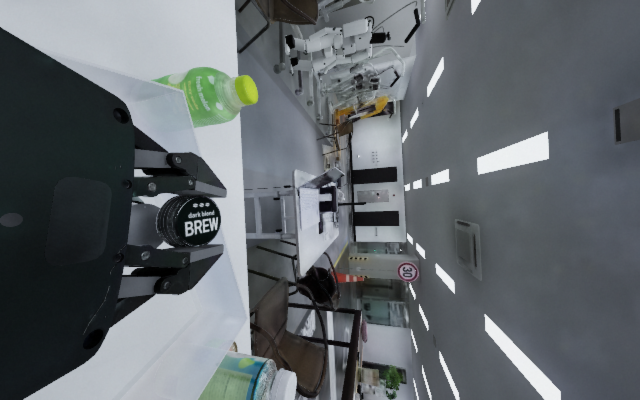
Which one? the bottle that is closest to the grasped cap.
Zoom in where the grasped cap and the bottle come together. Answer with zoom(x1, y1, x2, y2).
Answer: zoom(90, 160, 230, 300)
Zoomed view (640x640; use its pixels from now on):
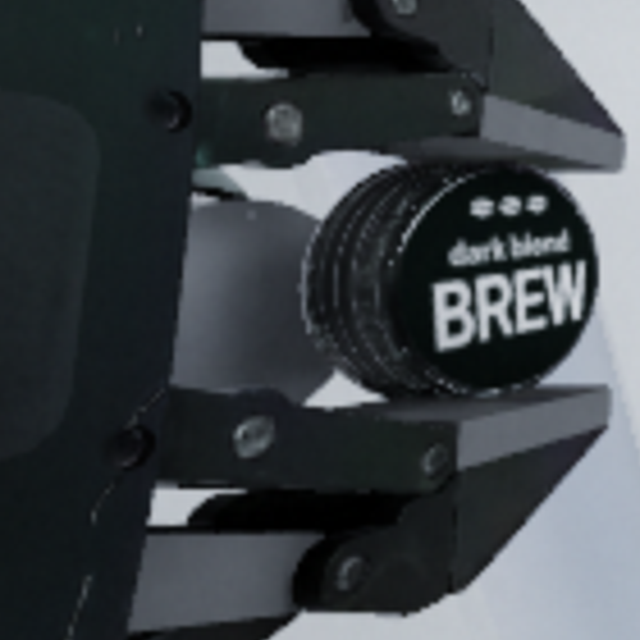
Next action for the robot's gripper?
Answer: Swing the grasped cap's rear end 3 deg away from the viewer, pivoting on its leading end. Move the grasped cap 4.7 mm toward the bottom of the picture and 15.6 mm toward the viewer. Then push it straight on.
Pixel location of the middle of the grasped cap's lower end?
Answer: [426, 277]
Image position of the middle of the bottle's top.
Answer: [249, 311]
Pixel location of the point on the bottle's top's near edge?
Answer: [101, 316]
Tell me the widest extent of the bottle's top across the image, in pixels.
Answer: 265 px
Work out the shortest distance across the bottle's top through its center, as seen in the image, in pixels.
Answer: 223 px
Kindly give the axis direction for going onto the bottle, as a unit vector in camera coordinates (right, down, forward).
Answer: [-0.97, 0.04, 0.25]
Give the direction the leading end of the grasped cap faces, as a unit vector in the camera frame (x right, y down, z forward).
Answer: [-0.95, 0.04, 0.31]
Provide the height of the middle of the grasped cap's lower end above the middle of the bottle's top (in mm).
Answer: 14.5 mm
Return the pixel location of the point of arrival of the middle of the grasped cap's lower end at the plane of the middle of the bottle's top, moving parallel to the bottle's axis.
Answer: [358, 279]
